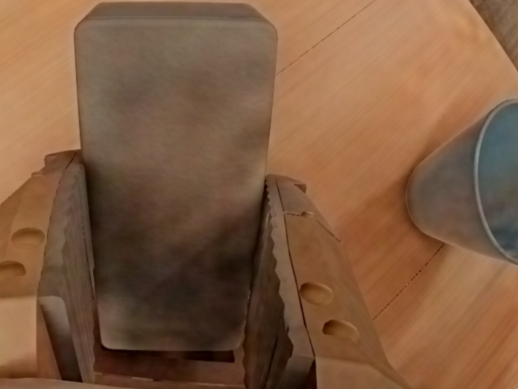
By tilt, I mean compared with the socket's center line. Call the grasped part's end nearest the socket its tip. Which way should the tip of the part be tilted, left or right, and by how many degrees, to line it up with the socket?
Left, 8 degrees

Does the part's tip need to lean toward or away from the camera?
It needs to lean toward the camera.

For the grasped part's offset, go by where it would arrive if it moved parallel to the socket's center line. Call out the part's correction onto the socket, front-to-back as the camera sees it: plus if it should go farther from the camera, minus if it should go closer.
+3.1 mm
